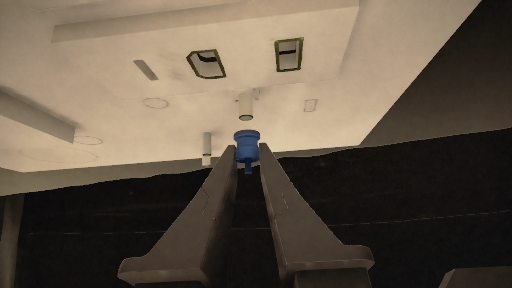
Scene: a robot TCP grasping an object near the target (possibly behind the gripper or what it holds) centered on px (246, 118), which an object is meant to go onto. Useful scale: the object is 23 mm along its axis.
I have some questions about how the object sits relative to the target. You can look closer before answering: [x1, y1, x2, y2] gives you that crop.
[200, 90, 300, 190]
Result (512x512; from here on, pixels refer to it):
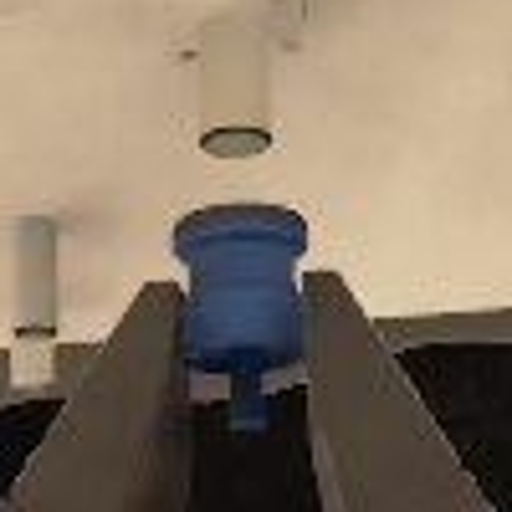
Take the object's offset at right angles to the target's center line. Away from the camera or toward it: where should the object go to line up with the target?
Away from it
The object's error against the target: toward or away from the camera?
Toward
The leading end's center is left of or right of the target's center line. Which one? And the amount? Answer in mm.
0.1 mm left
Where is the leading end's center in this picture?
(239, 223)
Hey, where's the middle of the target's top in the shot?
(236, 145)
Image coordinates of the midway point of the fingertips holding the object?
(253, 291)
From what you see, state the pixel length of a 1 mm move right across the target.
8.6
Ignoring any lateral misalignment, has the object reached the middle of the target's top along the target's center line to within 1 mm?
No
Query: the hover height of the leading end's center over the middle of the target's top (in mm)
12.2
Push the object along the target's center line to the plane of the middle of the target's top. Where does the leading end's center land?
(234, 119)
